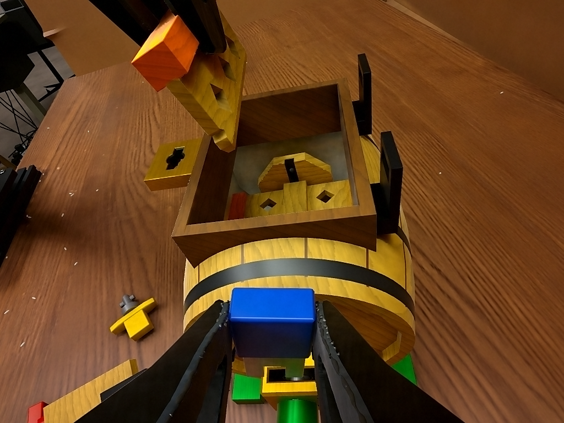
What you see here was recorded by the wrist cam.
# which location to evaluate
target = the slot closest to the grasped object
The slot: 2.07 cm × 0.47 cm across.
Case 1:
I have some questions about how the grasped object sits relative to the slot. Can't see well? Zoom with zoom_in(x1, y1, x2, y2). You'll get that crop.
zoom_in(160, 203, 380, 423)
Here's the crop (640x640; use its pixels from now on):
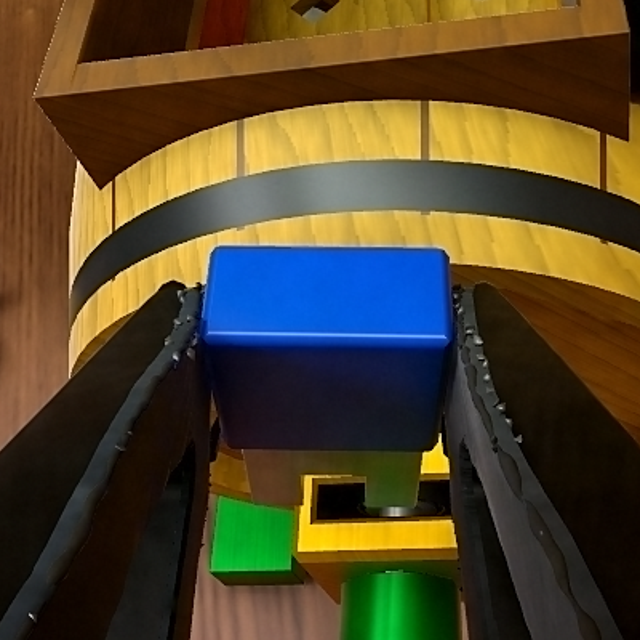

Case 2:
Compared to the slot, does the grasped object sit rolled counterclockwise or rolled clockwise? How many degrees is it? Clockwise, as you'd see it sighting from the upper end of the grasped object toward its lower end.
counterclockwise, 1 deg

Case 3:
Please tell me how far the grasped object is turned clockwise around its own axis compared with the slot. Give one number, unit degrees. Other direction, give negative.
-1

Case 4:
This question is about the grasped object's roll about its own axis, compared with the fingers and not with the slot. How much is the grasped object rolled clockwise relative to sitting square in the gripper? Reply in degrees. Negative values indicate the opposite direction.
1

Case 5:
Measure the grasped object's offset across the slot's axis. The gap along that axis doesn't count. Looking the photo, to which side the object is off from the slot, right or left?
Left

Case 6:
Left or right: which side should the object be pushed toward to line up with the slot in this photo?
right

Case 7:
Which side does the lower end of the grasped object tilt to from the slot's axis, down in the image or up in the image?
down

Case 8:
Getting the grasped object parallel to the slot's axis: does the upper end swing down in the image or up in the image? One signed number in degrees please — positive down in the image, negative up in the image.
2

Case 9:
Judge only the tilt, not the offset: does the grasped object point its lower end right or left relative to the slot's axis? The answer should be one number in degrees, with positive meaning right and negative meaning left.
-12

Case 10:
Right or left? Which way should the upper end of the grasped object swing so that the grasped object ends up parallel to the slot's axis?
left

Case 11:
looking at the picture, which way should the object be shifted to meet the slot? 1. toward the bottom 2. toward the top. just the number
2

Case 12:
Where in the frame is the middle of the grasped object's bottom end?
(335, 498)

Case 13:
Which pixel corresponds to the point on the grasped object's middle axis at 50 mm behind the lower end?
(328, 294)

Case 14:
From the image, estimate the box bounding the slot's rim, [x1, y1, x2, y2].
[313, 475, 458, 520]

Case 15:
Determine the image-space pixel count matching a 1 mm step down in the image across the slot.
7.3

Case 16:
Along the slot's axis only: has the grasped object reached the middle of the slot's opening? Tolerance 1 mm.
no

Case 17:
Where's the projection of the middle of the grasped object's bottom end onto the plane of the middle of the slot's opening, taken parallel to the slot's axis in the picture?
(370, 549)

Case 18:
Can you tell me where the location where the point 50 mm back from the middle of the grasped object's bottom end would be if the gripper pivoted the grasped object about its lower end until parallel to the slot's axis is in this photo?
(213, 320)
